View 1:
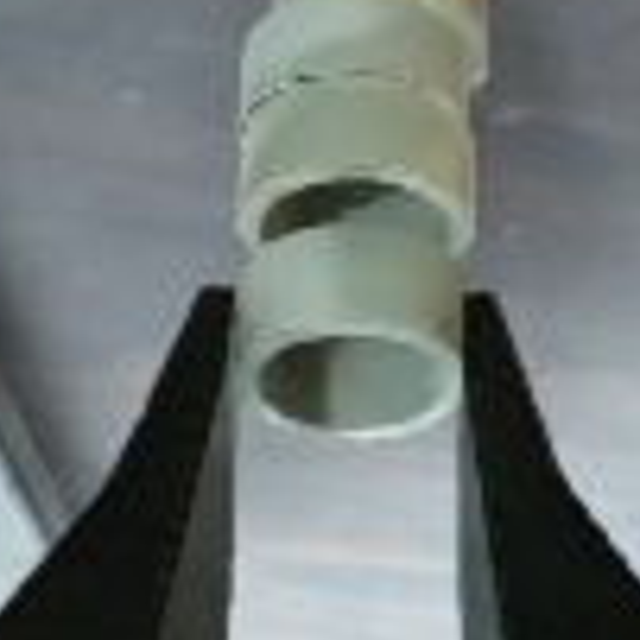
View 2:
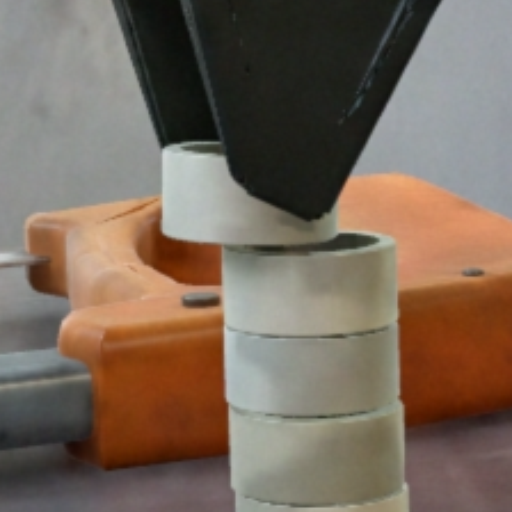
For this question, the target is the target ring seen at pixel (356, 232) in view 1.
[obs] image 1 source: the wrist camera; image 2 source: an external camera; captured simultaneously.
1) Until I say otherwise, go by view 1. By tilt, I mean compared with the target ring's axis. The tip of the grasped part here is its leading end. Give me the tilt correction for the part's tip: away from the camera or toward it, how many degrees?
Toward the camera, 2.8°

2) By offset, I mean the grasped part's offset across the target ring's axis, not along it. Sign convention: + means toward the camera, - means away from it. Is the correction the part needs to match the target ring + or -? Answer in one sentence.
The correction is +.

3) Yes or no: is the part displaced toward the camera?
No
